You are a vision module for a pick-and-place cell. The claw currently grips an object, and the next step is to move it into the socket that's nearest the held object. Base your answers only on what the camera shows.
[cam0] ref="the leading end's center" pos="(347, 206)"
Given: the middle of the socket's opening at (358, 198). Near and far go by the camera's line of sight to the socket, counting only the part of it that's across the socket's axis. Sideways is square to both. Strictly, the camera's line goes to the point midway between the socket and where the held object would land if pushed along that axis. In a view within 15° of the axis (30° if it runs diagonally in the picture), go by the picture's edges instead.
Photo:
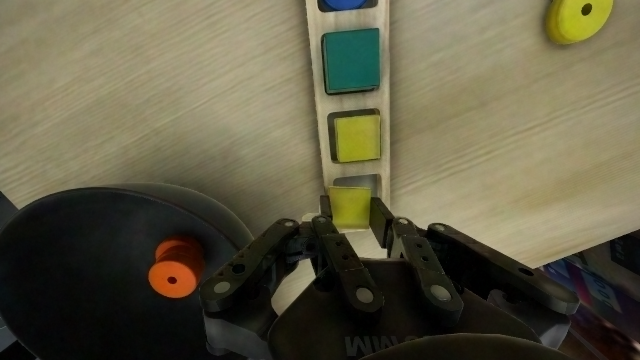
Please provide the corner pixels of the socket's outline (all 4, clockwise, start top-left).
(332, 178), (381, 173), (382, 217), (336, 221)

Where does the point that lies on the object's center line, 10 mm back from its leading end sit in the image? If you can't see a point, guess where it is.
(349, 208)

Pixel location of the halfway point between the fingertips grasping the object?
(348, 207)

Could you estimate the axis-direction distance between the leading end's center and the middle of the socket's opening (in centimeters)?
0.50

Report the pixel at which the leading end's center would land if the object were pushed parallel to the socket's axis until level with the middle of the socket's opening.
(346, 203)

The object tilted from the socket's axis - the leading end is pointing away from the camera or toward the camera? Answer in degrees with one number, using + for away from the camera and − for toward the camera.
12.7

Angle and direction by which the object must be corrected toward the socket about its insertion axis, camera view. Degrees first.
8.7° counterclockwise

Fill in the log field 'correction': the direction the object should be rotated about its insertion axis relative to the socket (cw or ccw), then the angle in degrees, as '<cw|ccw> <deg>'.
ccw 8.7

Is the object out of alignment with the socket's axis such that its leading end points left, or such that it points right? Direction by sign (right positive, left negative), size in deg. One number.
-6.5

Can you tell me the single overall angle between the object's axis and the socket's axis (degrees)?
14.2
